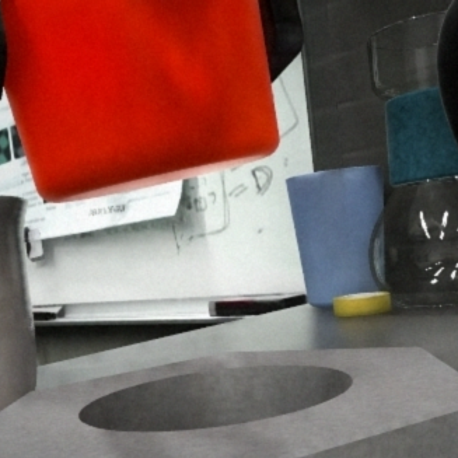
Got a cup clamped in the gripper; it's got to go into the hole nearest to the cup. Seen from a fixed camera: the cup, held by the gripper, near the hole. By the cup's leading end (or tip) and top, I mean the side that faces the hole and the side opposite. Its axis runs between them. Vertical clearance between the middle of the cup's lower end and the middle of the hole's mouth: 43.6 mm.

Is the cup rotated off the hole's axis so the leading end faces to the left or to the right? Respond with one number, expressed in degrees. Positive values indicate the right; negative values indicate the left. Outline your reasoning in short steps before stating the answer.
Leading end at (163, 179)
30 mm back along its center line: (127, 30)
If it were straight, that would be at (143, 30)
The difference has a component of 15.2 px to the left
At about 4.99 px/mm, that's 15.2 / 4.99 = 3.0 mm
Its top leans asin(3.0 / 30) = 6° that way, so its leading end points to the right
Final answer: 6

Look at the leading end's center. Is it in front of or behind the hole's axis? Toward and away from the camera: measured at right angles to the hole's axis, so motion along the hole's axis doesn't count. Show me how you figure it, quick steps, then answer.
Leading end at (163, 179), hole at (216, 393)
Gap along the axis ≈ 43.6 mm
Pushed straight in, it lands at (190, 384)
Its miss has a component of 12.0 px away from the viewer
Scale that way ≈ 0.93 px/mm
Offset = 12.0 / 0.93 = 12.9 mm
Final answer: behind

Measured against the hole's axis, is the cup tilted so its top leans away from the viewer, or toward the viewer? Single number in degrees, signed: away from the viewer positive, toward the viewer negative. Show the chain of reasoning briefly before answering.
If it were straight, the cup would be seen about 95° from end-on
It's seen about 92° from end-on
Its top leans 95 - 92 = 3° toward the viewer, so its leading end points away from the viewer
Final answer: -3
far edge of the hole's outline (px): (211, 370)
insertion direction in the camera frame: [0.12, 0.98, 0.13]
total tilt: 7 degrees
